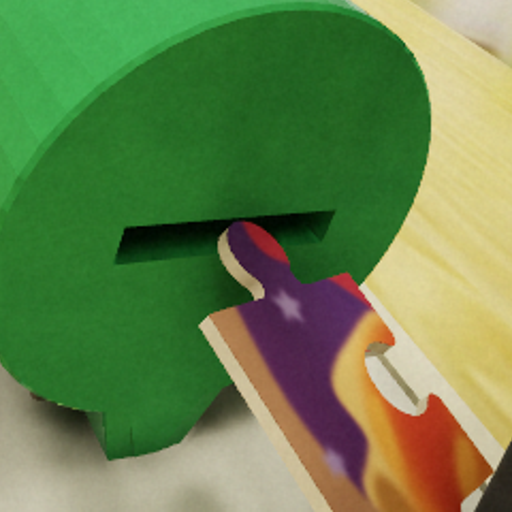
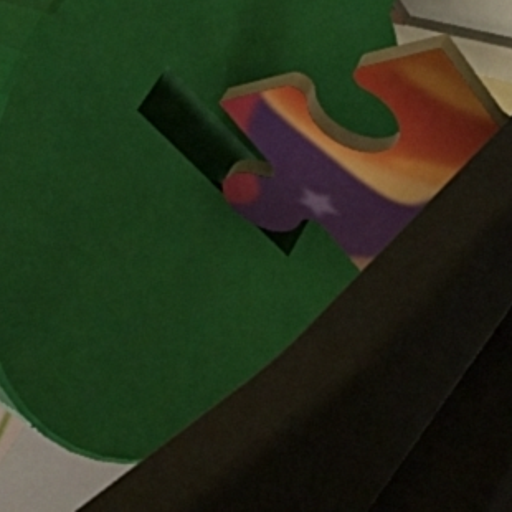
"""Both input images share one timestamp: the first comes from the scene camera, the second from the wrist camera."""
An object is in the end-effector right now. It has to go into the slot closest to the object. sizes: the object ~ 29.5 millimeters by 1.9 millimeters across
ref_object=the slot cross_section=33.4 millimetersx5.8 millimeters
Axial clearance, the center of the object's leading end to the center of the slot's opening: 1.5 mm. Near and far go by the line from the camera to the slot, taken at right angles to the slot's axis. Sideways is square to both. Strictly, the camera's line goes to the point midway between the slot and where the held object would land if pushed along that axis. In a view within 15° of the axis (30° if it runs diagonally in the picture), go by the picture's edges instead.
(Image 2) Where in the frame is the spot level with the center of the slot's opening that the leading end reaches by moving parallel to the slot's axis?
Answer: (227, 197)

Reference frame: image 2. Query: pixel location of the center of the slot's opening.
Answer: (231, 167)

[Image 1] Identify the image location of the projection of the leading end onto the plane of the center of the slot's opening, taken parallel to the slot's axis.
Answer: (227, 218)

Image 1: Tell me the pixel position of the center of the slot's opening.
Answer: (232, 235)

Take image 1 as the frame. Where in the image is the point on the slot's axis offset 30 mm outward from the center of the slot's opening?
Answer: (374, 416)

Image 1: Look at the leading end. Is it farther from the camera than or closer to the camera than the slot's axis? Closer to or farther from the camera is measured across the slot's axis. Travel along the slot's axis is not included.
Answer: Closer

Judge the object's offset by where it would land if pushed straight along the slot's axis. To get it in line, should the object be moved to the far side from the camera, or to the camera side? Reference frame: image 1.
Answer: To the far side from the camera, 3.3 mm.

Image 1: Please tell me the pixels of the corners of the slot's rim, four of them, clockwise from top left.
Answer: (124, 227), (336, 209), (321, 242), (112, 265)

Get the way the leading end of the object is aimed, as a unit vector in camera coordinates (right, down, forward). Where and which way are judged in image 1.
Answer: [-0.52, -0.74, 0.42]

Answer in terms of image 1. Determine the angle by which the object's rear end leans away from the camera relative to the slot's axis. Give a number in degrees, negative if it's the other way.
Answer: 20

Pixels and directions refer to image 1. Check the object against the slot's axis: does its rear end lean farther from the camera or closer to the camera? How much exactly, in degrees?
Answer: 20° farther

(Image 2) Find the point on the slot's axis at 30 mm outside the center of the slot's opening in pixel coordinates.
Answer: (438, 238)

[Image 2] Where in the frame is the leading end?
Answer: (235, 200)

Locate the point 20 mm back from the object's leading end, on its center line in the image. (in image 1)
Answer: (327, 362)

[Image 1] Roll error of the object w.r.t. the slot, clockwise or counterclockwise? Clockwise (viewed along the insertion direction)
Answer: Clockwise

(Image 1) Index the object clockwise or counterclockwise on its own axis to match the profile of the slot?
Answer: Counterclockwise

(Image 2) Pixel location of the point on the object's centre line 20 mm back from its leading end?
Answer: (366, 179)

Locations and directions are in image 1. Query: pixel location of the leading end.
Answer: (233, 226)
